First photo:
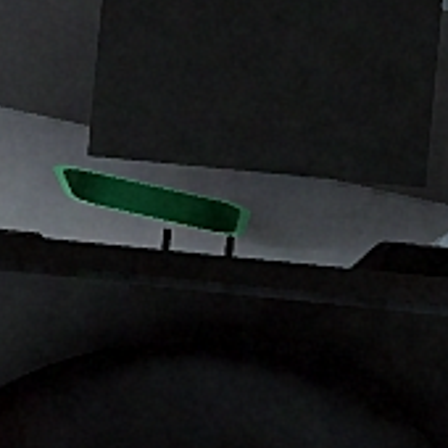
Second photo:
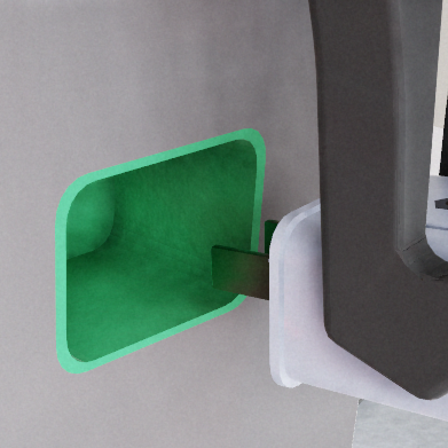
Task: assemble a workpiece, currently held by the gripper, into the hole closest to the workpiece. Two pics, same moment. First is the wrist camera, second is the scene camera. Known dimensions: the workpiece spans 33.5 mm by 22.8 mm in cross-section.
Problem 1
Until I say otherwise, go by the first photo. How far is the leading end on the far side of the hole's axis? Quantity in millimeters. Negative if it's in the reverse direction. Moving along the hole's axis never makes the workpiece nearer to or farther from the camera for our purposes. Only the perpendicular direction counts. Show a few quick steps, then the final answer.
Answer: The first photo: leading end at [198, 236], hole at [152, 202]
The second photo: leading end at [240, 252], hole at [165, 248]
Let g be the gap along the axis, d the offset away from the first photo's camera, and s the offset to the right in the first photo
s ≈ 11.0 mm
In the first photo it looks 4.4 mm out along the axis: 0.97 g + 0.24 d - 0.01 s = 4.4
In the second photo it looks -3.3 mm across the axis (down is positive): 0.9 d - 0.43 s = -3.3
Solving: g = 4.3 mm, d = 1.6 mm
Answer: 1.6
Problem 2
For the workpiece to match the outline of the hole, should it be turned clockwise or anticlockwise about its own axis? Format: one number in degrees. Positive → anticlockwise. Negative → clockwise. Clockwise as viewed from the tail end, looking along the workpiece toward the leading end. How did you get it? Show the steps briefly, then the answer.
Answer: Across its leading end, its midline runs from [164, 232] to [233, 240]
Matched to the hole, that would run from [164, 232] to [233, 240]
So it's rolled about 0°
Answer: 0
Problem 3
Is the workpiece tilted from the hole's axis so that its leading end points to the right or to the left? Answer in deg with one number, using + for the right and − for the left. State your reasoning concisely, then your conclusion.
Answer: Leading end at [198, 236]
10 mm back along its center line: [193, 282]
If it were straight, that would be at [188, 283]
The difference has a component of 5.3 px to the right
At about 4.94 px/mm, that's 5.3 / 4.94 = 1.1 mm
Its tail end leans asin(1.1 / 10) = 6° that way, so its leading end points to the left
Answer: -6
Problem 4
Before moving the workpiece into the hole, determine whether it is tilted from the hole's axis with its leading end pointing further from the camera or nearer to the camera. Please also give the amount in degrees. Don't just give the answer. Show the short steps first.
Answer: If it were straight, the workpiece would be seen about 77° from end-on
It's seen about 71° from end-on
Its tail end leans 77 - 71 = 6° nearer to the camera, so its leading end points further from the camera
Answer: 6 degrees further
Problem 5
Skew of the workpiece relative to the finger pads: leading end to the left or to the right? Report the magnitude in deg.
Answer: Can't tell exactly from this view: somewhere between 35 degrees left and 21 degrees right. A closer look or another angle would help.
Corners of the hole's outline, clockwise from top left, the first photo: [59, 165], [243, 206], [234, 236], [74, 199]
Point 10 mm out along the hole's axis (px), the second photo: [220, 270]
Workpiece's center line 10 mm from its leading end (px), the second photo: [302, 264]
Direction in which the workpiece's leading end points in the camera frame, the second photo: [-0.69, -0.21, 0.70]
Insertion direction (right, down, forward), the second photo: [-0.61, -0.34, 0.72]
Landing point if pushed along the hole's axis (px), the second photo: [218, 244]
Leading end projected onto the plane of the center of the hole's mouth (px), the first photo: [203, 217]
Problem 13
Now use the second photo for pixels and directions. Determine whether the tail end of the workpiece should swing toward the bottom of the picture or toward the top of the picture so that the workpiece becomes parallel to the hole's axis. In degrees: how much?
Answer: 8 degrees down
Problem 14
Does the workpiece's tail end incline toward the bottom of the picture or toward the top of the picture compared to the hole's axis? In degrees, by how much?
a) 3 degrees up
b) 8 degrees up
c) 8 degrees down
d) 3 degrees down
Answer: b
